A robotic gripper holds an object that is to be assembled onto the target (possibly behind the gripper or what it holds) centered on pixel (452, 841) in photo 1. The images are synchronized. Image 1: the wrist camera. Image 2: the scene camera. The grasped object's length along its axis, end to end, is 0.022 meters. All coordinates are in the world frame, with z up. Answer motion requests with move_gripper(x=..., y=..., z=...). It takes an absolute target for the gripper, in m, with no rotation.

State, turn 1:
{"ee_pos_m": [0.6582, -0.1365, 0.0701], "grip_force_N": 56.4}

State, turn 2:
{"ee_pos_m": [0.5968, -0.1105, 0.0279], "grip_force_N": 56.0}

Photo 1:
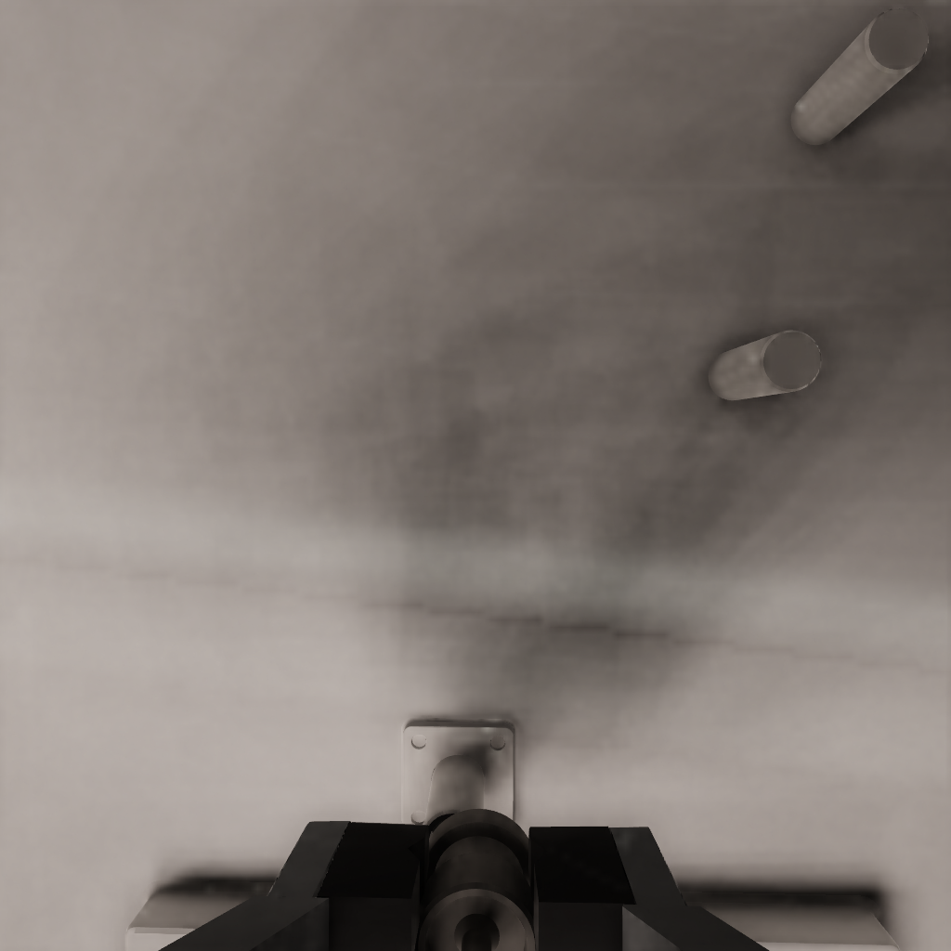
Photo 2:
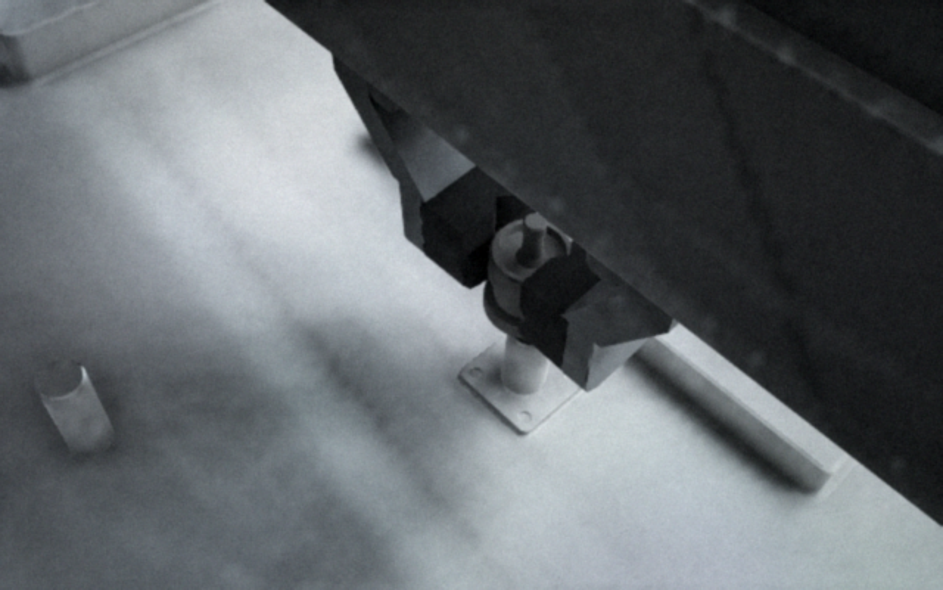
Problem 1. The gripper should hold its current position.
move_gripper(x=0.5968, y=-0.1105, z=0.0279)
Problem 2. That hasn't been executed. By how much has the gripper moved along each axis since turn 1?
[-0.0614, 0.0260, -0.0422]
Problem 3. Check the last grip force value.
56.0 N
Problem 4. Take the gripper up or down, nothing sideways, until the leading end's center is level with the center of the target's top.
move_gripper(x=0.5968, y=-0.1105, z=0.0266)
